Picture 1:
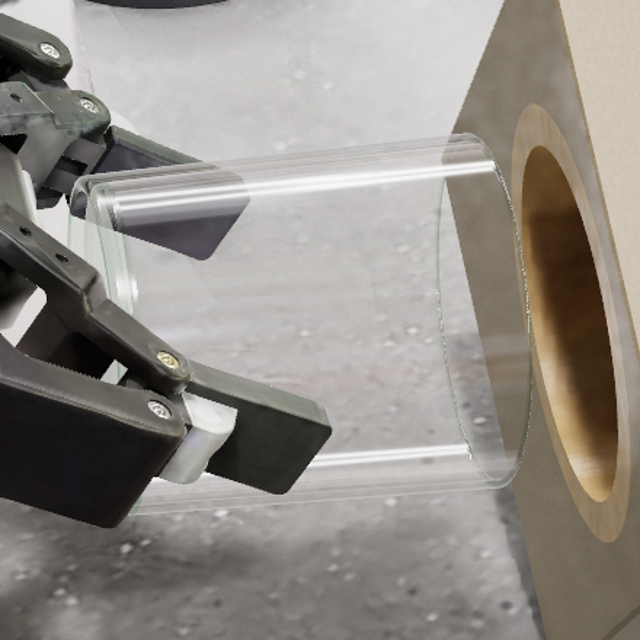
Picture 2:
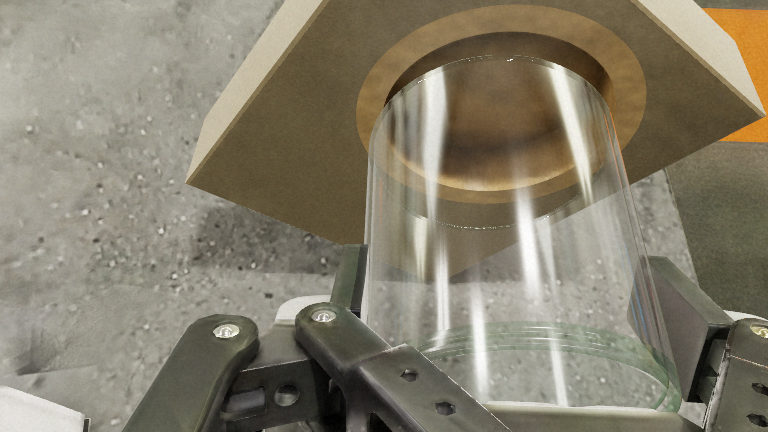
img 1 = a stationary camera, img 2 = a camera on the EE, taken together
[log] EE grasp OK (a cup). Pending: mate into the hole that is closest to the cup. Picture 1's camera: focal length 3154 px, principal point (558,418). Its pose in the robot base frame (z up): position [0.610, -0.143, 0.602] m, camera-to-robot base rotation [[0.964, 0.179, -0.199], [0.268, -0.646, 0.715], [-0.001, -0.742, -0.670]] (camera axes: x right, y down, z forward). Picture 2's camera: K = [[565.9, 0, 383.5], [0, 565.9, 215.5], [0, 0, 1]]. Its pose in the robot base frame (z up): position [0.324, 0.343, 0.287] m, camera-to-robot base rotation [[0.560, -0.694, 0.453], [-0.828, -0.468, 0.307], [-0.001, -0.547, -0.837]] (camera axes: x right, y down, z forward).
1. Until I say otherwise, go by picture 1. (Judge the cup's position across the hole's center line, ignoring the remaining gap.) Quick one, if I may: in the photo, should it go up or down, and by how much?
Down, 6 mm

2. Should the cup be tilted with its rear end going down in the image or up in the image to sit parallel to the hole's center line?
down

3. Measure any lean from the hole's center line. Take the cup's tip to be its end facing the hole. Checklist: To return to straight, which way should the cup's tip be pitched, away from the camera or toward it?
The tip should be pitched 4.4° toward the camera.

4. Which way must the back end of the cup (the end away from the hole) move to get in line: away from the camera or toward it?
Away from the camera
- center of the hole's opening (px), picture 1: (567,324)
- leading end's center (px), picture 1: (486,310)
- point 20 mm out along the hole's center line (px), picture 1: (483,339)
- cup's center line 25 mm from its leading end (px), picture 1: (380,320)
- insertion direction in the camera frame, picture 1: [0.96, -0.18, 0.20]
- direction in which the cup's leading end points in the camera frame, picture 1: [0.96, -0.10, 0.27]
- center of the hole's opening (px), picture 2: (495,124)
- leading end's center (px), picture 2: (487,154)
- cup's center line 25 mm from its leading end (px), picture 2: (493,210)
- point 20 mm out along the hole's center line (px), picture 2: (498,167)
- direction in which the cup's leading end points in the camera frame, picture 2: [0.05, -0.77, 0.63]
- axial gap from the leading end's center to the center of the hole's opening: 18 mm
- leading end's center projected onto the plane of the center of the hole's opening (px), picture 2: (485,115)
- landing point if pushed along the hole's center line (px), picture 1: (562,296)

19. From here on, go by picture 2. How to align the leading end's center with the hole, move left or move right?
right

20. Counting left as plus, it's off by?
3 mm
